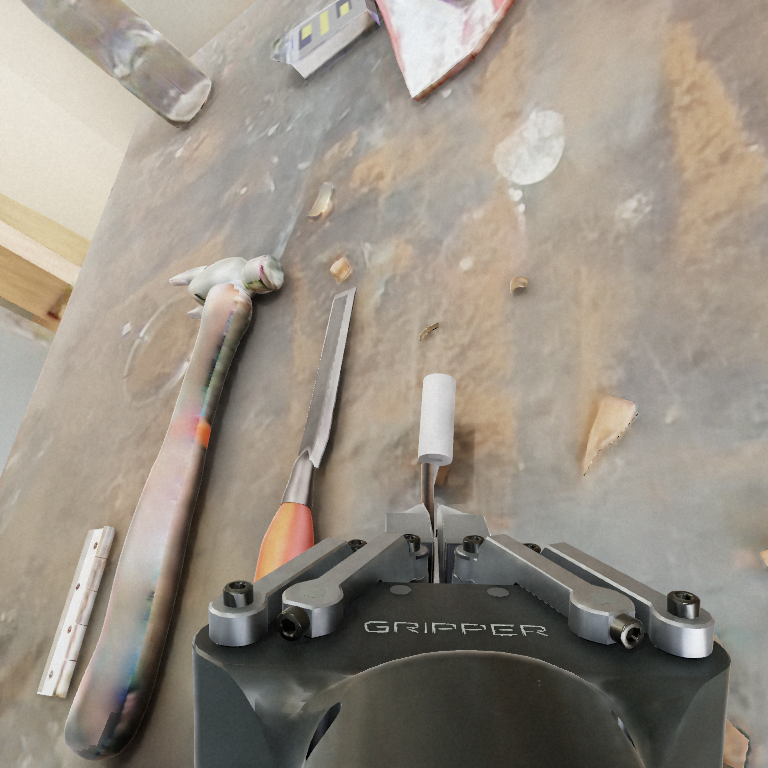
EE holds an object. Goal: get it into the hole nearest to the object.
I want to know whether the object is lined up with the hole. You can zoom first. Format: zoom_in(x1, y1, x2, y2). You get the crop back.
zoom_in(350, 410, 460, 520)
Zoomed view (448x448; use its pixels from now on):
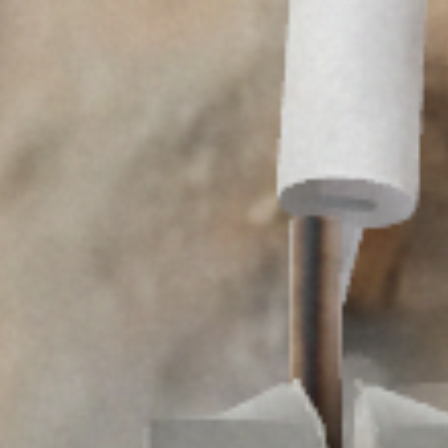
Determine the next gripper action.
Tilt the object's tail end 4° left, pivoting on its leading end. Move the object 0.003 m right and 0.005 m away from the camera. Then slide it straight in.
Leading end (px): (315, 218)
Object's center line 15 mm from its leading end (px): (318, 383)
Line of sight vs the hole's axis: 68°
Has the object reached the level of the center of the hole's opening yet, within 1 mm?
No
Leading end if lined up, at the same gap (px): (344, 240)
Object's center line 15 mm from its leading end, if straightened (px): (305, 383)
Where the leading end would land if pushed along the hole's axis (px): (317, 181)
